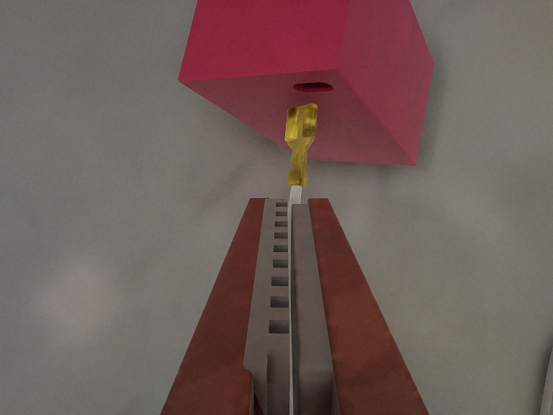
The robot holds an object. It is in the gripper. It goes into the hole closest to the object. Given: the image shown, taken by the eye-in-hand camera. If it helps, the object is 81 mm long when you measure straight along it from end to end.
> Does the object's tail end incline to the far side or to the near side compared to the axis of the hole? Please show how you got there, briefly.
If it were straight, the object would be seen about 69° from end-on
It's seen about 61° from end-on
Its tail end leans 69 - 61 = 8° to the near side, so its leading end points to the far side
Answer: near side
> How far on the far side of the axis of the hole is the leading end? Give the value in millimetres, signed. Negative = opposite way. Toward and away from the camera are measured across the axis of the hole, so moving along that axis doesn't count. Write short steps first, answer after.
Leading end at (302, 105), hole at (312, 87)
Gap along the axis ≈ 1.6 mm
Pushed straight in, it lands at (303, 98)
Its miss has a component of 12.8 px to the far side
Scale that way ≈ 1.93 px/mm
Offset = 12.8 / 1.93 = 6.6 mm
Answer: 6.6
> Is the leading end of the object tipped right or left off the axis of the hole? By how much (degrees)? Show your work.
Leading end at (302, 105)
50 mm back along its center line: (294, 349)
If it were straight, that would be at (252, 337)
The difference has a component of 41.8 px right
At about 5.14 px/mm, that's 41.8 / 5.14 = 8.1 mm
Its tail end leans asin(8.1 / 50) = 9° that way, so its leading end points left
Answer: 9 deg left
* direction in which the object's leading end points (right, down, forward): [0.05, -0.97, 0.24]
